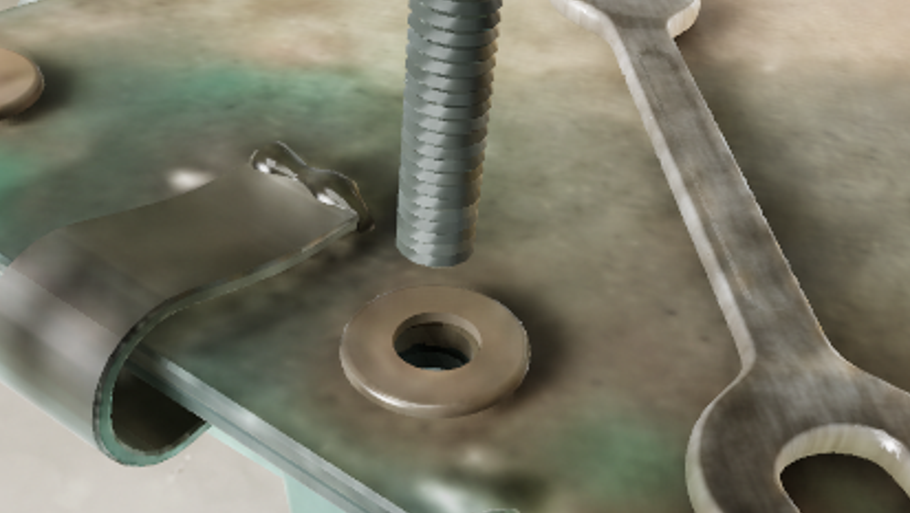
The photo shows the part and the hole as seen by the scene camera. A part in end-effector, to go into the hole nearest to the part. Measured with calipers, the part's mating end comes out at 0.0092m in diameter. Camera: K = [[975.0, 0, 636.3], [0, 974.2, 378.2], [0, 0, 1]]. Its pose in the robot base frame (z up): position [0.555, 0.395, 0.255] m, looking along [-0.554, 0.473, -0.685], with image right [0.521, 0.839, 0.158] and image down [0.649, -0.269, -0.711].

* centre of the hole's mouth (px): (437, 341)
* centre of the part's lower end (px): (434, 248)
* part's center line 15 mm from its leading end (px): (444, 136)
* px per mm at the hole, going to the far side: 5.3
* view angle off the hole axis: 48 degrees
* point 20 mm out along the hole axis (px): (440, 211)
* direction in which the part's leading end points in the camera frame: [-0.21, 0.72, 0.67]
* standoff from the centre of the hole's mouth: 1.45 cm
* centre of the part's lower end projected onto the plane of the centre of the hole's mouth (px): (433, 339)
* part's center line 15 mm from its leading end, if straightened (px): (437, 137)

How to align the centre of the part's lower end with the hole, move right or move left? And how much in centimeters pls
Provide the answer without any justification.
0.05 cm right

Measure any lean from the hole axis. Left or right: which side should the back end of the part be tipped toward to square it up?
Left

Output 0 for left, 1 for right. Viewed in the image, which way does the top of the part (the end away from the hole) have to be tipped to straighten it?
0

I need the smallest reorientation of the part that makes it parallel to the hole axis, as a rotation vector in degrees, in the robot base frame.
[3, -1, 0]

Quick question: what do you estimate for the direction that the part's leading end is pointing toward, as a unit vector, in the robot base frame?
[-0.01, -0.05, -1.00]
